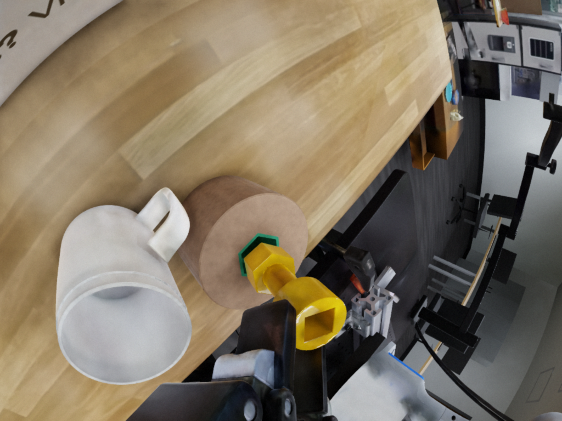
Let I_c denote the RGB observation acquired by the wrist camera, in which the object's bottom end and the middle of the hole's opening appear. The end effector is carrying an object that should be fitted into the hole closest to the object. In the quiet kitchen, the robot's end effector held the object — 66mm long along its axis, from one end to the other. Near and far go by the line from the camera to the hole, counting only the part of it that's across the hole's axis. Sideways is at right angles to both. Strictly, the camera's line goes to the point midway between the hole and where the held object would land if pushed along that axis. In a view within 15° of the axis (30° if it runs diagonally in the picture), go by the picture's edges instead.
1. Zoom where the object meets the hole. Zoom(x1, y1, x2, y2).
zoom(190, 210, 390, 410)
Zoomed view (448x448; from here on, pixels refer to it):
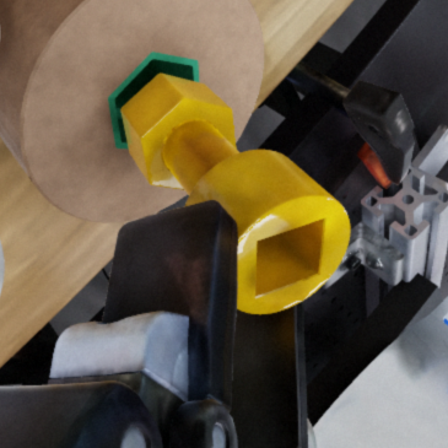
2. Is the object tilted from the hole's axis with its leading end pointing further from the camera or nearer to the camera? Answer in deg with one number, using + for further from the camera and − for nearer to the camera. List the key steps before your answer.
If it were straight, the object would be seen about 46° from end-on
It's seen about 33° from end-on
Its tail end leans 46 - 33 = 13° nearer to the camera, so its leading end points further from the camera
Final answer: 13
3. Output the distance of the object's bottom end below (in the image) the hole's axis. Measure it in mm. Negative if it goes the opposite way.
1.5
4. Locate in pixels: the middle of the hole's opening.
[157, 104]
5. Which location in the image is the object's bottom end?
[166, 118]
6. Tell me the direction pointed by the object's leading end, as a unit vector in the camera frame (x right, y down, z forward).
[-0.40, -0.25, 0.88]
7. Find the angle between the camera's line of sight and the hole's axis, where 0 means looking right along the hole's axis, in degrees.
45 degrees
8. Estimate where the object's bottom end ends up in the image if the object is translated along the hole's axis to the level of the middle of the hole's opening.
[153, 107]
